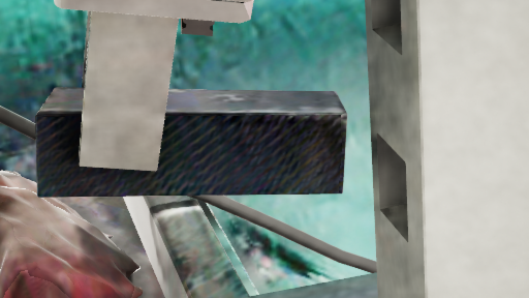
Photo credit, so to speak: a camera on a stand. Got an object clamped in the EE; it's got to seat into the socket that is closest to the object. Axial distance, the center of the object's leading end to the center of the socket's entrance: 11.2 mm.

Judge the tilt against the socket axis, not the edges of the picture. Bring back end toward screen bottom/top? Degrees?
Toward screen bottom, 11°

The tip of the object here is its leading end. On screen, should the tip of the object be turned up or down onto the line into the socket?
up

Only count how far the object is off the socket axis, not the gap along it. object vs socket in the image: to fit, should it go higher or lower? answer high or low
low

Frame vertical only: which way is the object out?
Toward the top

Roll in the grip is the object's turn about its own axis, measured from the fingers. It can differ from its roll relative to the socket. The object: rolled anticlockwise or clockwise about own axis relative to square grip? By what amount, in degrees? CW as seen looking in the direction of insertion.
anticlockwise, 21 deg

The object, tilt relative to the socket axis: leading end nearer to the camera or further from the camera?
nearer

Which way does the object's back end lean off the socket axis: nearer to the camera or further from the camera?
further

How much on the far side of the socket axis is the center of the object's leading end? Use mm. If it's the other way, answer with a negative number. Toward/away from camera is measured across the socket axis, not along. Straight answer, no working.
7.5

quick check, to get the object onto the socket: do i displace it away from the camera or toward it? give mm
toward the camera, 7.5 mm

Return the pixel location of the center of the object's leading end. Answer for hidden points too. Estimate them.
(340, 142)

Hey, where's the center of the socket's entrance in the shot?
(392, 187)

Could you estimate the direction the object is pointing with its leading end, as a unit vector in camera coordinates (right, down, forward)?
[1.00, 0.00, 0.09]

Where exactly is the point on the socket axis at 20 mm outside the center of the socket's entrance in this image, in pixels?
(331, 199)

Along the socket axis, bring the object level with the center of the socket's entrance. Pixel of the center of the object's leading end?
(374, 135)

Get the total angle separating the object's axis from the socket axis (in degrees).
14 deg
